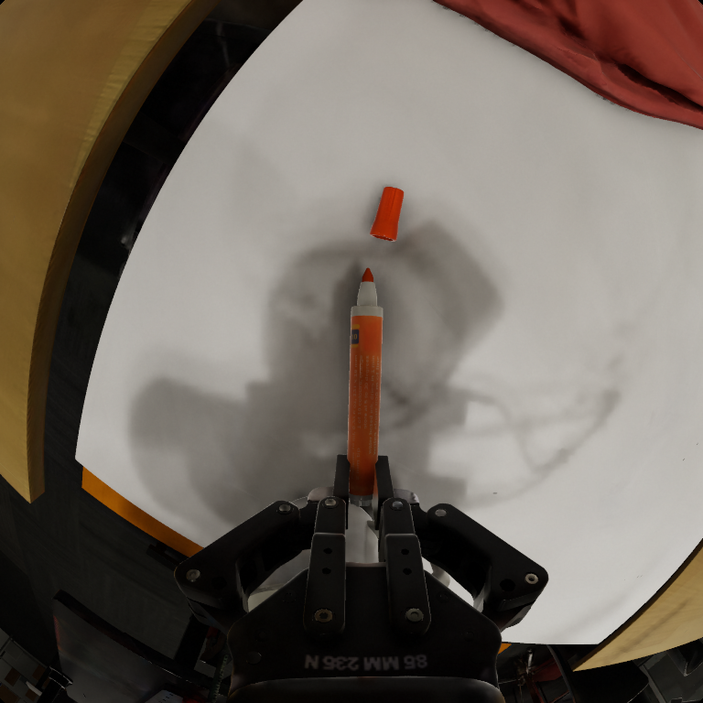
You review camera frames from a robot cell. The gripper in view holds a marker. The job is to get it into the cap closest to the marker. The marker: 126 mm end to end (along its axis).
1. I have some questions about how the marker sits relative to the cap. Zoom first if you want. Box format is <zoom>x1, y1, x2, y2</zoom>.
<zoom>320, 210, 430, 320</zoom>
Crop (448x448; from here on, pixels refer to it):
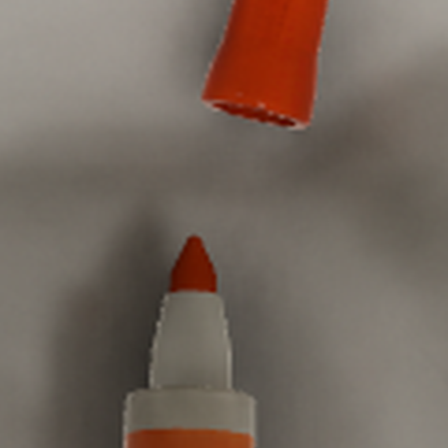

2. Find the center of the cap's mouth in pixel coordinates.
[254, 114]

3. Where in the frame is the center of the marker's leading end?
[194, 234]

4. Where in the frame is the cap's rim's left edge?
[213, 104]

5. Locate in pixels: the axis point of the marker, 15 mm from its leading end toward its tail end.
[192, 345]

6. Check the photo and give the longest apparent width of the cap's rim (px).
85

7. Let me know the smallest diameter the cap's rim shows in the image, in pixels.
10

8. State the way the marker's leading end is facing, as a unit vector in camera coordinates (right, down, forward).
[0.03, -1.00, 0.04]

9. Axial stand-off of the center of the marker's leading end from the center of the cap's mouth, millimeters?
17.6 mm

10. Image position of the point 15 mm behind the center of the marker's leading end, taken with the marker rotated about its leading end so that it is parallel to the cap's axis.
[167, 345]

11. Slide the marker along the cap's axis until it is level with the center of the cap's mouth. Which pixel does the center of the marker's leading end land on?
[225, 105]

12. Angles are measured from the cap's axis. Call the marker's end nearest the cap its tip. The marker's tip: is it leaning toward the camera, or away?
away

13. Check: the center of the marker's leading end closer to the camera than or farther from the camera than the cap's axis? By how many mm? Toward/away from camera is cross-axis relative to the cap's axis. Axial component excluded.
Unclear from this view: somewhere between 11.0 mm closer and 5.0 mm farther. I'd look again from closer, or from another side.

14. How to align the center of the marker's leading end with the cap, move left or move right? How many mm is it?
4.0 mm right

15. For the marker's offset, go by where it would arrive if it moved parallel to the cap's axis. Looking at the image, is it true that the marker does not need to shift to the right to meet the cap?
No

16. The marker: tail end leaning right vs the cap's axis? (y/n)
yes
